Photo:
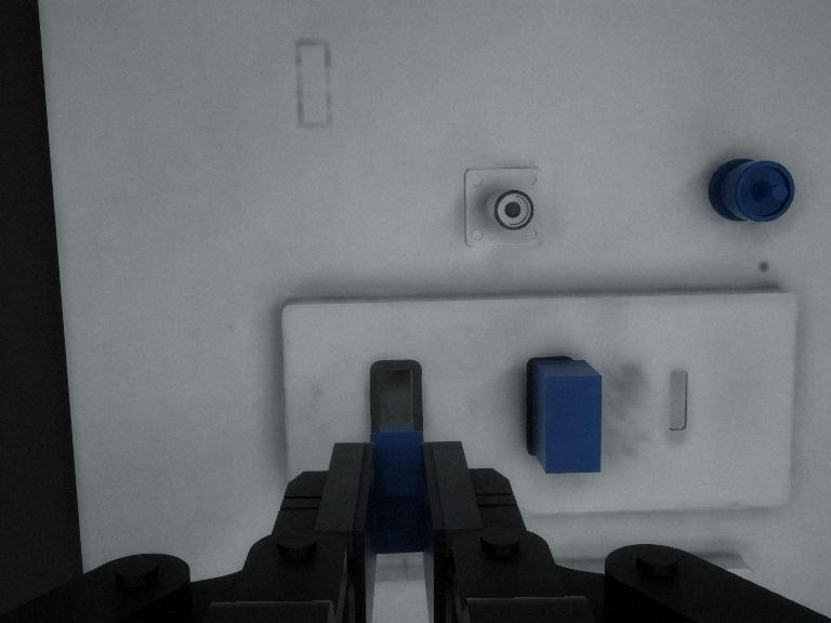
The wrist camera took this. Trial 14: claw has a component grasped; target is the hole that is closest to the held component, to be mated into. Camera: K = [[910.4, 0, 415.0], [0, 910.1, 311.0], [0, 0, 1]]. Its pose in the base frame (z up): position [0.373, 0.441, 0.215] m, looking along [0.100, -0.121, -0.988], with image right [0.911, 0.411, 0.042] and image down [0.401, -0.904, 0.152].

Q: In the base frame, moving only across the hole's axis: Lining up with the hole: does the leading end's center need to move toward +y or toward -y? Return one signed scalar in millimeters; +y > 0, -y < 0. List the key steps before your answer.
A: Move to the right ≈ 0.5 mm, along [0.88, 0.47, 0.00]
Move further from the camera ≈ -2.5 mm, along [0.47, -0.88, 0.00]
y: 0.5 × 0.47 + -2.5 × -0.88 = 2.4 mm
=> 2.4
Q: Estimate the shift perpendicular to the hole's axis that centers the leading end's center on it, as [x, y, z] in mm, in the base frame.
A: [-0.7, 2.4, 0.0]
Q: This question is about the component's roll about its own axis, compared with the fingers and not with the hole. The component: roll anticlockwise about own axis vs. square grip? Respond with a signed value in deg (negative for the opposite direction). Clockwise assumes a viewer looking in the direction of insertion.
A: 2
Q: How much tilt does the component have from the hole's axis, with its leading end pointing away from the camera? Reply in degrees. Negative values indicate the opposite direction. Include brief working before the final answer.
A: Leading end at (398, 469)
20 mm back along its center line: (399, 508)
If it were straight, that would be at (401, 507)
The difference has a component of 1.5 px further from the camera
At about 5.65 px/mm, that's 1.5 / 5.65 = 0.3 mm
Its tail end leans asin(0.3 / 20) = 1° that way, so its leading end points nearer to the camera
=> -1
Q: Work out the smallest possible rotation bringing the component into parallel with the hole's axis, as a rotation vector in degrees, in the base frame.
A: [-1, 1, 0]
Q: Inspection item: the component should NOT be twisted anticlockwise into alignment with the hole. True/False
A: True
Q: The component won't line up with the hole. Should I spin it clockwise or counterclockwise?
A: Spin it 2° clockwise.
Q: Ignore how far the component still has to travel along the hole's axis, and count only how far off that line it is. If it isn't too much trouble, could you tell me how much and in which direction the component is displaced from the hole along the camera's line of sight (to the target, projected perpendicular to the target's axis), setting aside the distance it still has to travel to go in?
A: 2.5 mm away from the camera
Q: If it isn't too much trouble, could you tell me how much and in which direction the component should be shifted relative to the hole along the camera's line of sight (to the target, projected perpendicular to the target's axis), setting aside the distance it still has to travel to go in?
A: 2.5 mm toward the camera
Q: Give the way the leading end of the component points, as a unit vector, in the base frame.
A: [0.01, 0.02, -1.00]
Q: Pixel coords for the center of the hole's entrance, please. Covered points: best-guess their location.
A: (396, 411)
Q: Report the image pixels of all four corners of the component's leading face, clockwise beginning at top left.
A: (379, 424), (413, 422), (417, 512), (384, 514)
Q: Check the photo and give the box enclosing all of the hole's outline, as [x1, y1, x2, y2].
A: [379, 369, 413, 453]
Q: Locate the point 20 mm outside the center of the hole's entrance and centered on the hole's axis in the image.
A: (398, 437)
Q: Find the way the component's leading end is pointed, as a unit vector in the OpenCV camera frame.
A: [-0.02, -0.17, 0.99]
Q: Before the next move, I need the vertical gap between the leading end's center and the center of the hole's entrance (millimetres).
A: 32.8 mm
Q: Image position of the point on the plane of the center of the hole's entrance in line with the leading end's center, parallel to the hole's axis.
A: (395, 422)
